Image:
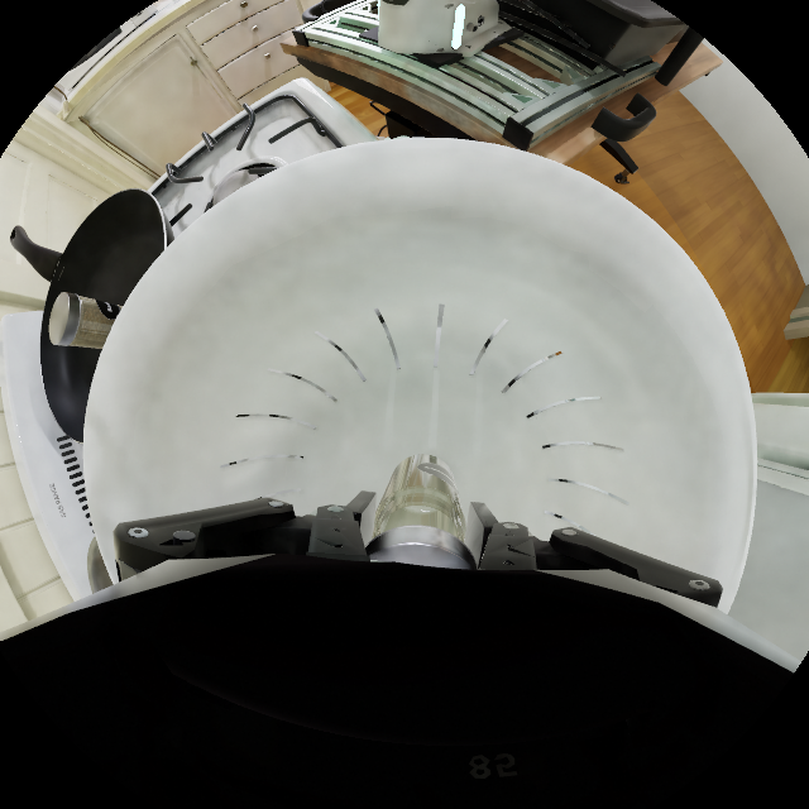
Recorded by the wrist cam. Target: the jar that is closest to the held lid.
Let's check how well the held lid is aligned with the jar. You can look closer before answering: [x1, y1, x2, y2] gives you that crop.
[290, 480, 480, 670]
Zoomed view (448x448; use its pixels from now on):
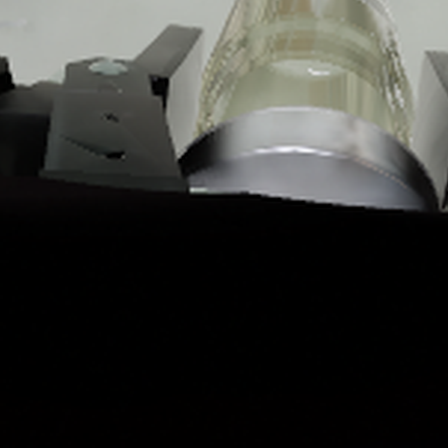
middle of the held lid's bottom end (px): (297, 230)
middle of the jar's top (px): (301, 151)
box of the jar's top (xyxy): [192, 50, 410, 240]
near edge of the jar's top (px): (309, 49)
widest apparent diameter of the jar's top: 218 px
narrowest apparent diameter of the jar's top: 189 px
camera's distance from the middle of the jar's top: 13.9 cm
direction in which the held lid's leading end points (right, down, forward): [0.06, -0.06, 1.00]
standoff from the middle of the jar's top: 19.1 mm
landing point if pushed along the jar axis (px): (302, 173)

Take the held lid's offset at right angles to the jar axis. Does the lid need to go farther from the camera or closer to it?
Closer to the camera, by 4.4 mm.
